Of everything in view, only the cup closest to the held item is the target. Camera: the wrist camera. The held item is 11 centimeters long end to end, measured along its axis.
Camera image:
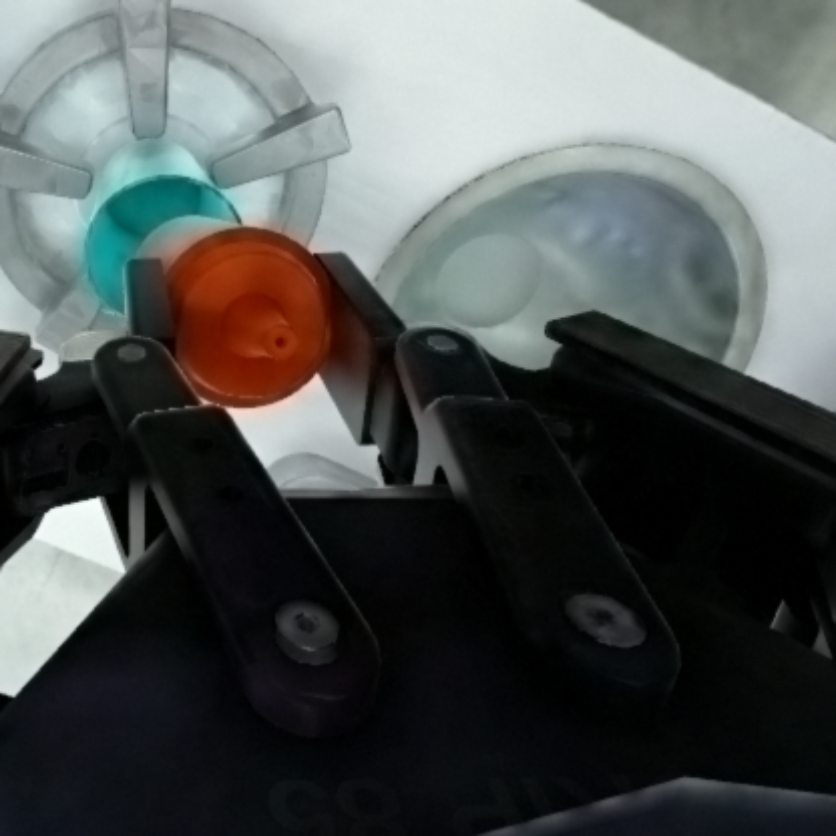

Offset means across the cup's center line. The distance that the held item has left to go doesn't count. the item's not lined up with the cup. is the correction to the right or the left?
to the left
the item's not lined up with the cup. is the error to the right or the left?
to the right
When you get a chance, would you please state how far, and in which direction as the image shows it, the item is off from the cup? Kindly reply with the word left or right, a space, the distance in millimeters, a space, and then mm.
right 6.2 mm
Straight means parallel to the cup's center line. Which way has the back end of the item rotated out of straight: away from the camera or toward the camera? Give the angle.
Toward the camera, 13°
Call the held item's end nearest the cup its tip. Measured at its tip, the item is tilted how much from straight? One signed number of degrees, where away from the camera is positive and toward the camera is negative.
+13°
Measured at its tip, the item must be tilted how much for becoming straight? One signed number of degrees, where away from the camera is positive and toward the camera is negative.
-13°
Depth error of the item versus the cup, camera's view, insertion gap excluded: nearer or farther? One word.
farther
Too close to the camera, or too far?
Too far.
